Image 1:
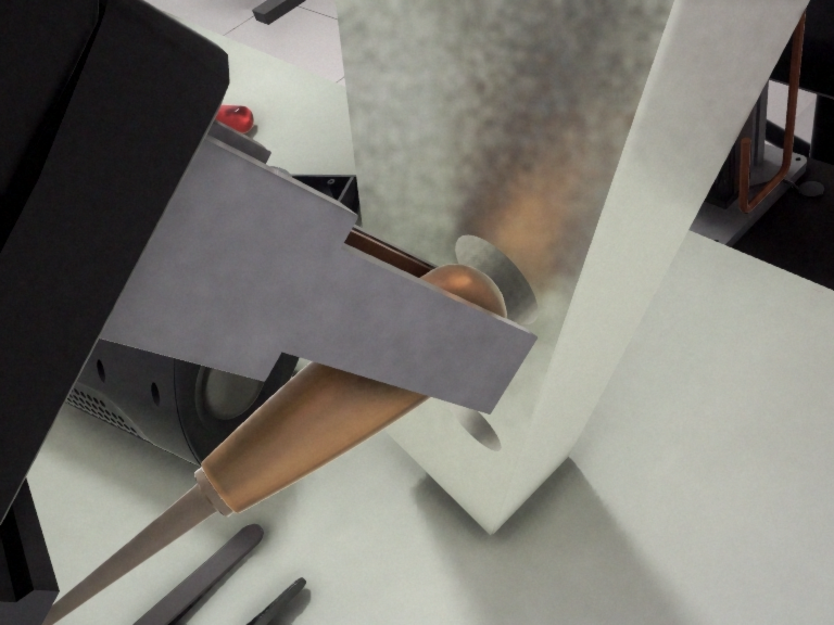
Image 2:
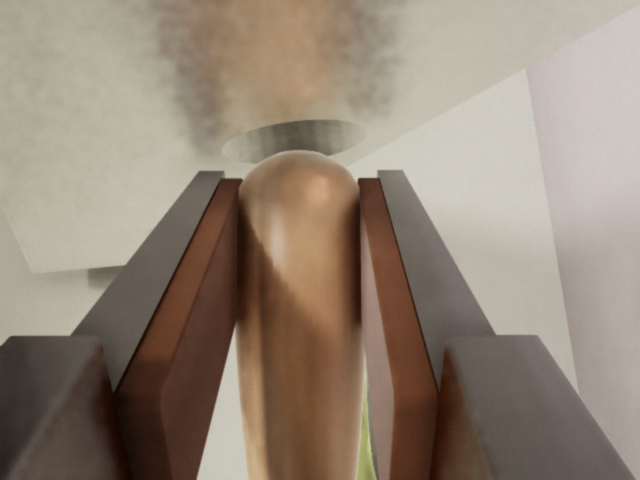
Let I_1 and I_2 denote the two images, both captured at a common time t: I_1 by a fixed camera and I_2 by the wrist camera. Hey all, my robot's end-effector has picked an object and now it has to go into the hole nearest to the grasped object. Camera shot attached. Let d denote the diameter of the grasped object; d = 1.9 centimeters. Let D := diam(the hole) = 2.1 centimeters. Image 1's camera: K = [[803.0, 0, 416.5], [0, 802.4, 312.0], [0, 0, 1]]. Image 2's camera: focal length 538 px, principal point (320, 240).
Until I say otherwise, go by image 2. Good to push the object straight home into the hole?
No. Swing the object's back end 7° right, pivoting on its leading end. Then push it straight in.
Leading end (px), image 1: (493, 286)
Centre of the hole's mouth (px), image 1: (495, 280)
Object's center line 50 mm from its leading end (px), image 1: (272, 451)
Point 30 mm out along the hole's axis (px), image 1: (378, 384)
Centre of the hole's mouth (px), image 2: (295, 144)
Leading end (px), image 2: (299, 152)
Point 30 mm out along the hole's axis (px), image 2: (322, 352)
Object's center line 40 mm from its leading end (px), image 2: (299, 434)
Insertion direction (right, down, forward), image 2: [-0.13, -0.99, 0.10]
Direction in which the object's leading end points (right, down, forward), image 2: [0.00, -1.00, 0.08]
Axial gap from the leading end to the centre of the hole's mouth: 1 mm
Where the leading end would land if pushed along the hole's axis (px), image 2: (298, 144)
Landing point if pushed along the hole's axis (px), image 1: (497, 282)
